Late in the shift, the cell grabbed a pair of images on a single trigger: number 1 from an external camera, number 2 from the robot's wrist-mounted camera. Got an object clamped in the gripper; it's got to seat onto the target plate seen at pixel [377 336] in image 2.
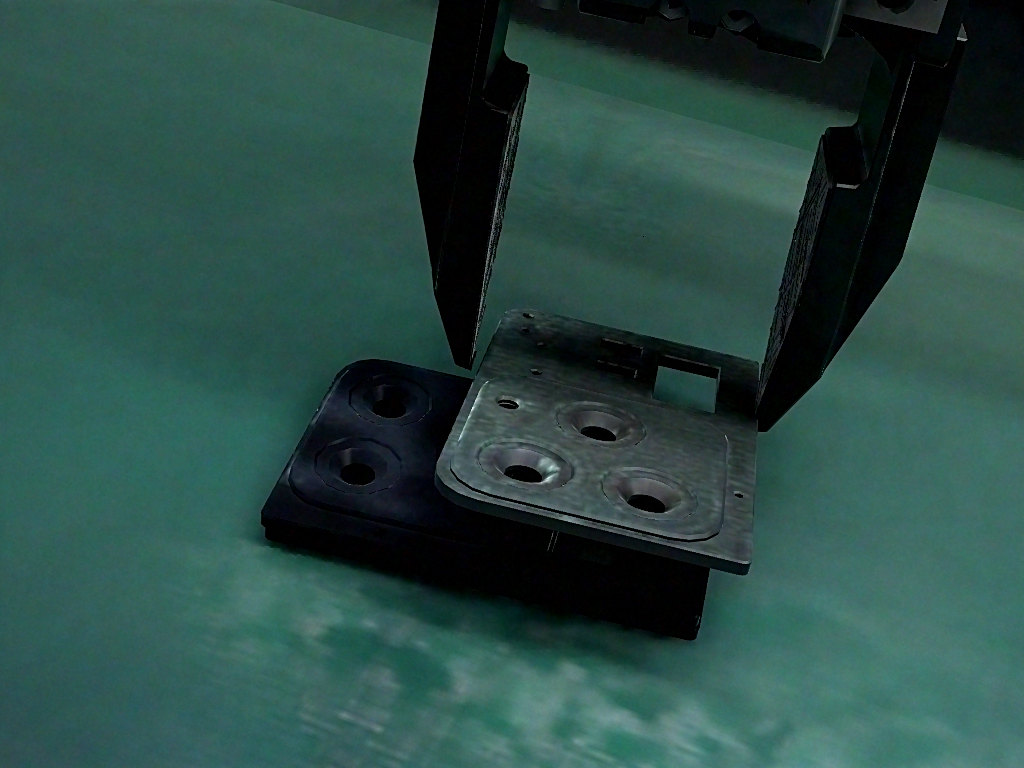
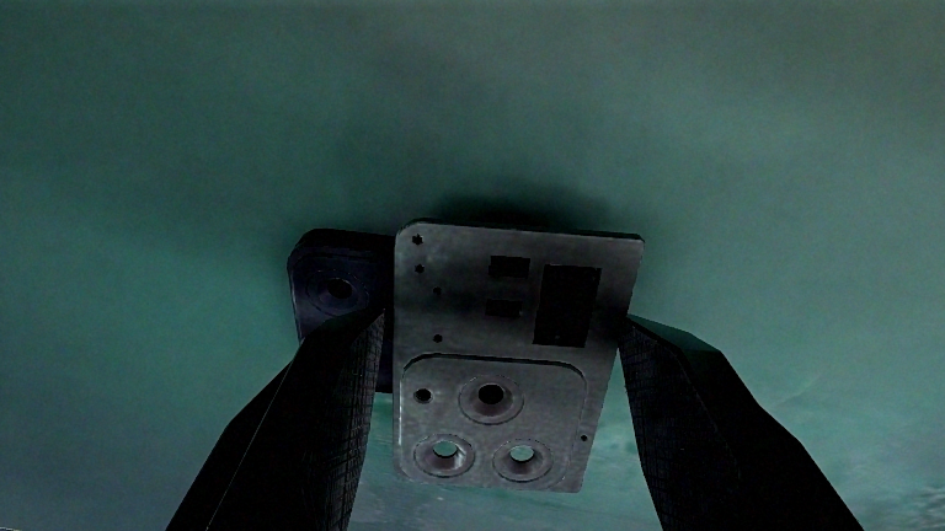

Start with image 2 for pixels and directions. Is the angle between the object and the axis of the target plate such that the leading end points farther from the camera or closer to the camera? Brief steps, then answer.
If it were straight, the object would be seen about 49° from end-on
It's seen about 39° from end-on
Its back end leans 49 - 39 = 10° closer to the camera, so its leading end points farther from the camera
Answer: Farther

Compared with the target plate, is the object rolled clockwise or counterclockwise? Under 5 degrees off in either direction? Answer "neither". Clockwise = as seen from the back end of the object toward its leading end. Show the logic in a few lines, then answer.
Across its leading end, its midline runs from (394, 364) to (606, 379)
Matched to the target plate, that would run from (394, 361) to (605, 381)
So it's rolled about 2° counterclockwise
Answer: neither

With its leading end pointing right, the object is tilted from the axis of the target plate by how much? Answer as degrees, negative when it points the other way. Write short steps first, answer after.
Leading end at (500, 371)
10 mm back along its center line: (502, 401)
If it were straight, that would be at (500, 406)
The difference has a component of 0.9 px right
At about 4.55 px/mm, that's 0.9 / 4.55 = 0.2 mm
Its back end leans asin(0.2 / 10) = 1° that way, so its leading end points left
Answer: -1

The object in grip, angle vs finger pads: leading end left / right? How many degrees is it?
0 degrees

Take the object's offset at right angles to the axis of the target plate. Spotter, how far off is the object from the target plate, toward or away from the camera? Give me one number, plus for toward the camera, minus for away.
+5.8 mm

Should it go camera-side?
No.
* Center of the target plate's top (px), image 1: (423, 452)
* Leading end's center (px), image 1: (610, 428)
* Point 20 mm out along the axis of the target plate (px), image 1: (432, 360)
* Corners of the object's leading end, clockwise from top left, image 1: (505, 313), (757, 372), (748, 577), (423, 499)
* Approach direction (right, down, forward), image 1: [-0.11, 0.80, 0.59]
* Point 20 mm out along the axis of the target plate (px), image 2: (358, 399)
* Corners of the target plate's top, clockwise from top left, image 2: (281, 249), (471, 271), (453, 404), (303, 387)
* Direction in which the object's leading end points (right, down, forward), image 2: [0.01, -0.44, 0.90]
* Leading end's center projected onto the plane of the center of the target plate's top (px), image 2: (501, 338)
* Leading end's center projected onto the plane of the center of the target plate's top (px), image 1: (601, 477)
